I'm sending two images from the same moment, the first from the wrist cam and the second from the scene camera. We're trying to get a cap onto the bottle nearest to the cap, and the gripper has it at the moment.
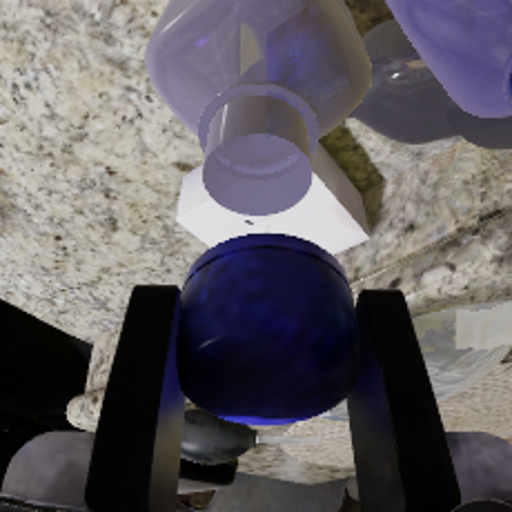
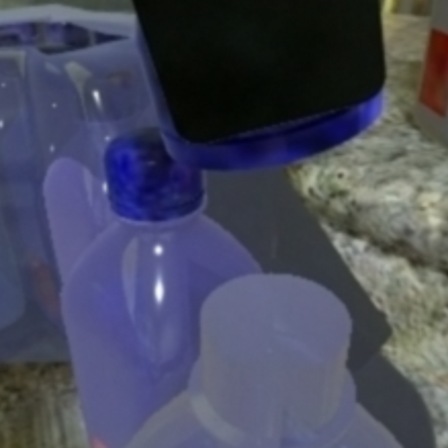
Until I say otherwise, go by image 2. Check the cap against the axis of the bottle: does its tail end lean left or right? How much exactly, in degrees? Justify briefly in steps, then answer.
Leading end at (269, 119)
10 mm back along its center line: (256, 48)
If it were straight, that would be at (273, 45)
The difference has a component of 16.1 px left
At about 7.63 px/mm, that's 16.1 / 7.63 = 2.1 mm
Its tail end leans asin(2.1 / 10) = 12° that way, so its leading end points right
Final answer: left, 12°
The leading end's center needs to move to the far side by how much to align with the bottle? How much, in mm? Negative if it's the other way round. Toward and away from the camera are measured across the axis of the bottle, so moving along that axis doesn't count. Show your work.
Image 2: leading end at (269, 119), bottle at (274, 315)
Image 1: leading end at (266, 299), bottle at (257, 178)
Let g be the gap along the axis, d the offset away from image 2's camera, and s the offset to the right in image 2
s ≈ -2.1 mm
In image 2 it looks 27.6 mm out along the axis: 0.78 g + 0.63 d + 0.01 s = 27.6
In image 1 it looks 1.6 mm across the axis (right is positive): 0.99 d - 0.17 s = 1.6
Solving: g = 34.4 mm, d = 1.3 mm
Final answer: -1.3
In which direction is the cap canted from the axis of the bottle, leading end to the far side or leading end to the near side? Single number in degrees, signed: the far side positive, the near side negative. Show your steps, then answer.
If it were straight, the cap would be seen about 72° from end-on
It's seen about 69° from end-on
Its tail end leans 72 - 69 = 3° to the near side, so its leading end points to the far side
Final answer: 3
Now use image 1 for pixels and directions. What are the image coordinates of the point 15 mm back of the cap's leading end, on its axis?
(267, 366)
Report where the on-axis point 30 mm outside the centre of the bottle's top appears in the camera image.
(257, 285)
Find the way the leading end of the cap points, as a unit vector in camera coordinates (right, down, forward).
[-0.03, -0.59, 0.81]
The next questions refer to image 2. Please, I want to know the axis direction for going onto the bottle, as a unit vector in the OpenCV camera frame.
[0.04, 0.85, 0.53]
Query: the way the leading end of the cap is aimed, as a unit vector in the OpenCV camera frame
[0.26, 0.81, 0.52]
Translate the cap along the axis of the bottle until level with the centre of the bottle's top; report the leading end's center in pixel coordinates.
(262, 310)
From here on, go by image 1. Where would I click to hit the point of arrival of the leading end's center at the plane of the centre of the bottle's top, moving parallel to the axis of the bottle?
(264, 172)
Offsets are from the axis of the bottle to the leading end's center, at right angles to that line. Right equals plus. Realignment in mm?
-1.6 mm
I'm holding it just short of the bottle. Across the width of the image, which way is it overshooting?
To the right.
